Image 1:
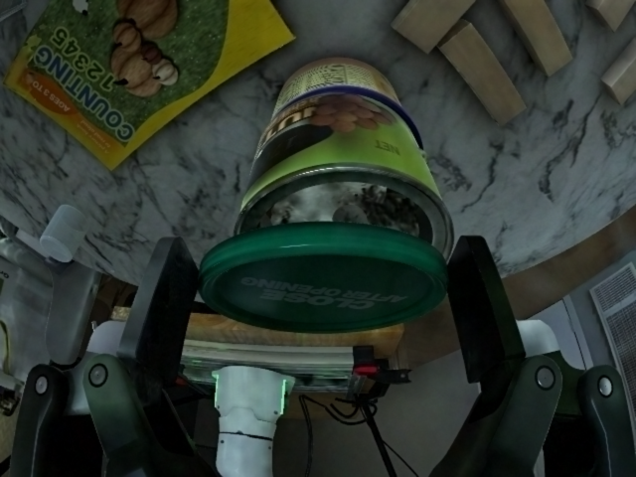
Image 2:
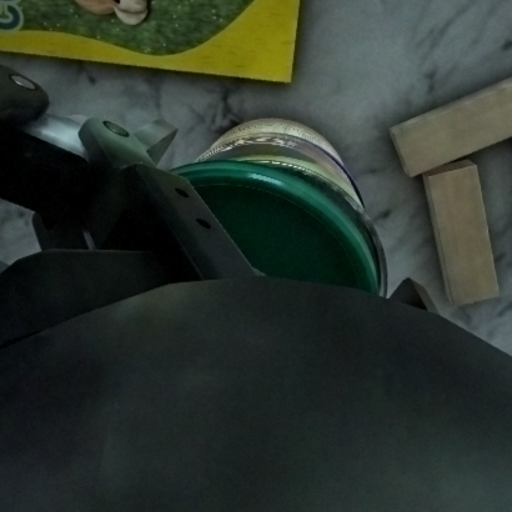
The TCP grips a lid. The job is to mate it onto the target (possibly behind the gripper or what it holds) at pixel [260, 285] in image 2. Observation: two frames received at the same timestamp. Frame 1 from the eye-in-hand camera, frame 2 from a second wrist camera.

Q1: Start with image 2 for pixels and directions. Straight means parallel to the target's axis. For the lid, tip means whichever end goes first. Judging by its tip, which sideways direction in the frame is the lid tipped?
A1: Right
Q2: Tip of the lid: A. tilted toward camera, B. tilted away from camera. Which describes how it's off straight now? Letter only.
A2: A
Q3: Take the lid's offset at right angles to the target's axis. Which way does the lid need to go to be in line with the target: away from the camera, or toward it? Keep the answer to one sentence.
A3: It needs to go away from the camera.
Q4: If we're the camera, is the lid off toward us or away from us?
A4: toward us
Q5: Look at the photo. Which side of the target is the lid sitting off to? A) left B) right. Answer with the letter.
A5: A
